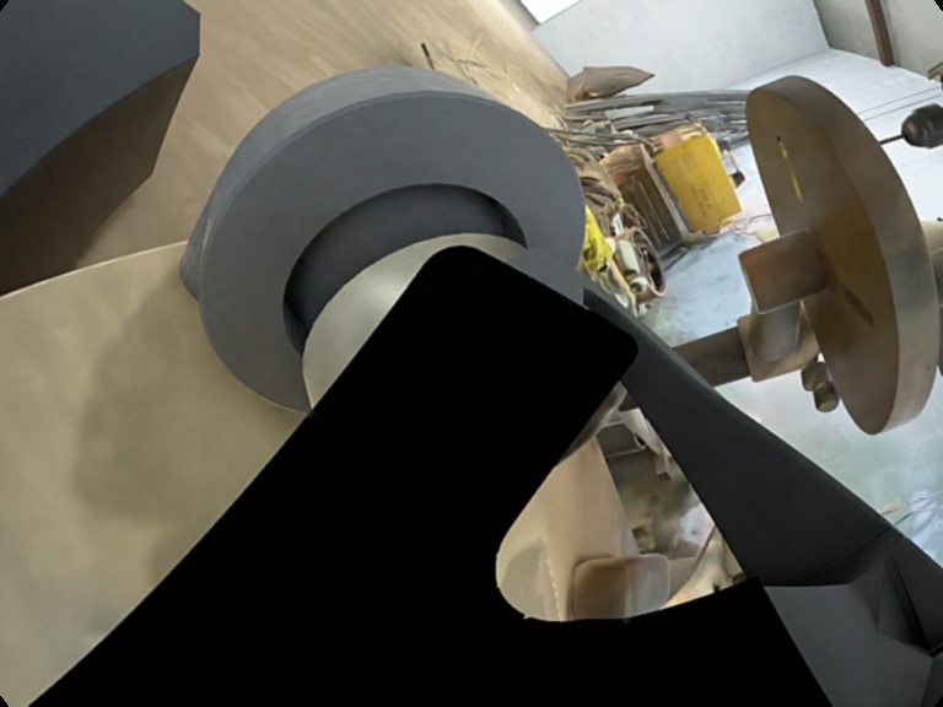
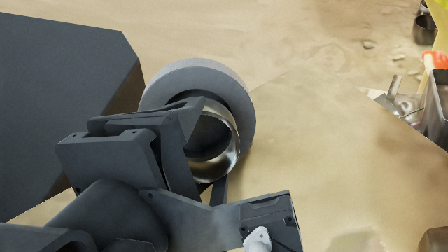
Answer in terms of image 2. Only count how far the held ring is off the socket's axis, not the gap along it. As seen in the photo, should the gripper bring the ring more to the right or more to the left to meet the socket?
It should bring it more to the left.

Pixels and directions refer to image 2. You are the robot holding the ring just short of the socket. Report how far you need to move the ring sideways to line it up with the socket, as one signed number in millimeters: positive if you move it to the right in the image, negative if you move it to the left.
-2.2 mm

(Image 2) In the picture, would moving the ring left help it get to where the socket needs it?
Yes

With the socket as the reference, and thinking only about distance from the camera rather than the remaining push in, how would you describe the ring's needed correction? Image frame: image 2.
Closer to the camera

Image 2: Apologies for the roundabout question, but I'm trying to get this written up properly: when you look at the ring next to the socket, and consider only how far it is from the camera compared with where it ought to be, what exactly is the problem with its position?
It's too far from the camera
